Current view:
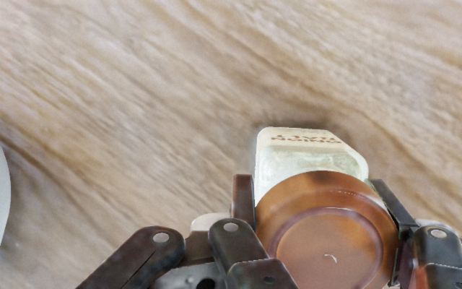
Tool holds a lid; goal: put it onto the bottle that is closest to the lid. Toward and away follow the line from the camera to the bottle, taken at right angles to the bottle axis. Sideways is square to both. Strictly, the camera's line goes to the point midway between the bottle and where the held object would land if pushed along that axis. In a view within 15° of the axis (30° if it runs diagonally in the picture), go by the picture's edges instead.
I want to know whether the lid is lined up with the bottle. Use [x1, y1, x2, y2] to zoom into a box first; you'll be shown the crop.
[200, 39, 450, 289]
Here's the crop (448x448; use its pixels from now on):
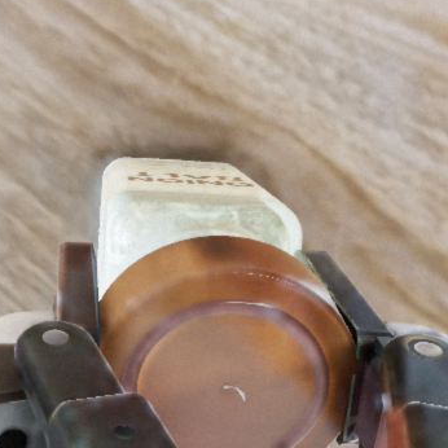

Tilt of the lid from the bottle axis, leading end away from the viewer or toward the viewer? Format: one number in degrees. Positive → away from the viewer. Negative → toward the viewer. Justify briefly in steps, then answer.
Leading end at [212, 347]
10 mm back along its center line: [222, 381]
If it were straight, that would be at [220, 367]
The difference has a component of 14.6 px away from the viewer
At about 5.75 px/mm, that's 14.6 / 5.75 = 2.5 mm
Its back end leans asin(2.5 / 10) = 14° that way, so its leading end points toward the viewer
Answer: -14

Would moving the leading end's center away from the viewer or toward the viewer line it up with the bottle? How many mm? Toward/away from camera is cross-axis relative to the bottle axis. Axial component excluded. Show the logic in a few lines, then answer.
Leading end at [212, 347], bottle at [207, 329]
Gap along the axis ≈ 8.6 mm
Pushed straight on, it lands at [207, 332]
Its miss has a component of 2.8 px away from the viewer
Scale that way ≈ 5.12 px/mm
Offset = 2.8 / 5.12 = 0.5 mm
Answer: Toward, 0.5 mm
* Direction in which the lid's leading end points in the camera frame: [0.01, -0.39, 0.92]
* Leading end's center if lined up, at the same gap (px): [213, 344]
